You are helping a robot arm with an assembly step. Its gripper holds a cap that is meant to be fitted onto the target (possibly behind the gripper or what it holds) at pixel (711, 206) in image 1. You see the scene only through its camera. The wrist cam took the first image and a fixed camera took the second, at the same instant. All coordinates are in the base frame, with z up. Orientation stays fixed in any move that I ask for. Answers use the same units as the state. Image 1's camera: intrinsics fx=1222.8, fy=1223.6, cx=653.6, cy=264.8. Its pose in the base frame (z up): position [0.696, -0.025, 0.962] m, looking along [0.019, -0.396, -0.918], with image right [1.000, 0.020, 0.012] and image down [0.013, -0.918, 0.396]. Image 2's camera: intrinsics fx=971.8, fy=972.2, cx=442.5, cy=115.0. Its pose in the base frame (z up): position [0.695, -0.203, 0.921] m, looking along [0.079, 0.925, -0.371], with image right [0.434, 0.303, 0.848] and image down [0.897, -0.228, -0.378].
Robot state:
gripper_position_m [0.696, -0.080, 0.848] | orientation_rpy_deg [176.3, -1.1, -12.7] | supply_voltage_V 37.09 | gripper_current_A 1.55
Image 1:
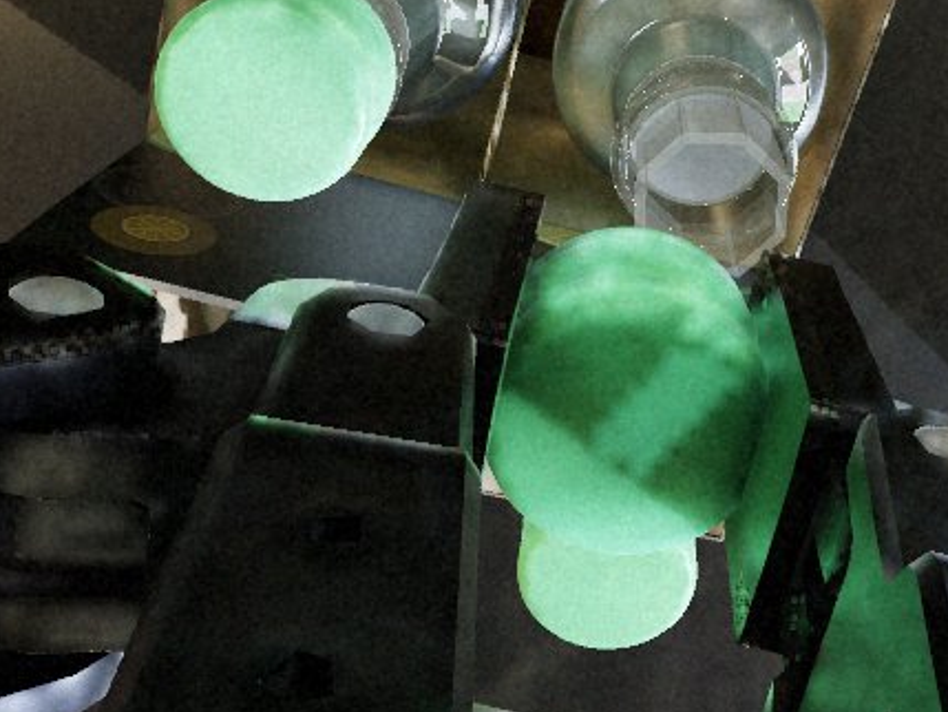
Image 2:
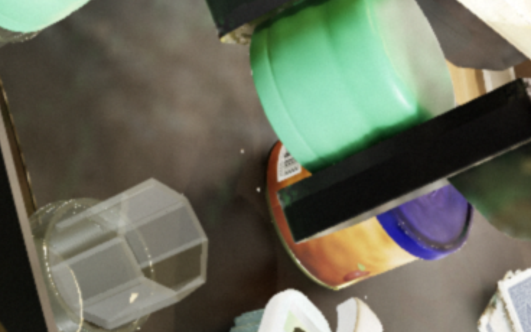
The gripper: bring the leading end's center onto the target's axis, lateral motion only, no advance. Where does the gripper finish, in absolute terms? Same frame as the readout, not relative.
[0.706, -0.078, 0.848]
